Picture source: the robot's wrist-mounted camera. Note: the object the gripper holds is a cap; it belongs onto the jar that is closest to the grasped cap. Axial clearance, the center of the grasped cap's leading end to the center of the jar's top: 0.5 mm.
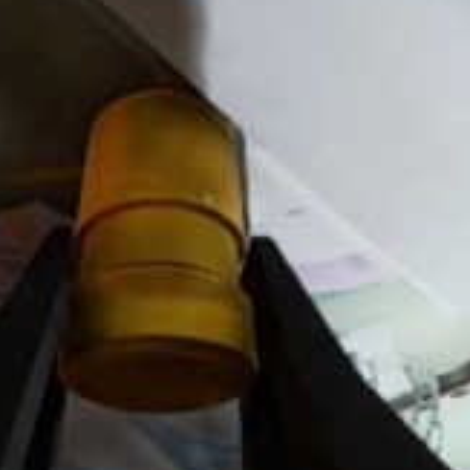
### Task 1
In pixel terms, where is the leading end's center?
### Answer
[158, 316]
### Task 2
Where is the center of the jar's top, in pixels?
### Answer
[159, 306]
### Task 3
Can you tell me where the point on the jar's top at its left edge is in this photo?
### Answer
[76, 303]
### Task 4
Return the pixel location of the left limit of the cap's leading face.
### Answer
[65, 312]
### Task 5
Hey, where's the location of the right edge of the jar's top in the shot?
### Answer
[241, 306]
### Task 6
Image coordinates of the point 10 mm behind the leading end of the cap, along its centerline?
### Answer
[157, 374]
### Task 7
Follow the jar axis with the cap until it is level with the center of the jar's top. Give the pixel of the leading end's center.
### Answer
[158, 313]
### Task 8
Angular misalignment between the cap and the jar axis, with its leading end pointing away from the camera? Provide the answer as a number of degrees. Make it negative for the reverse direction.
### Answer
0
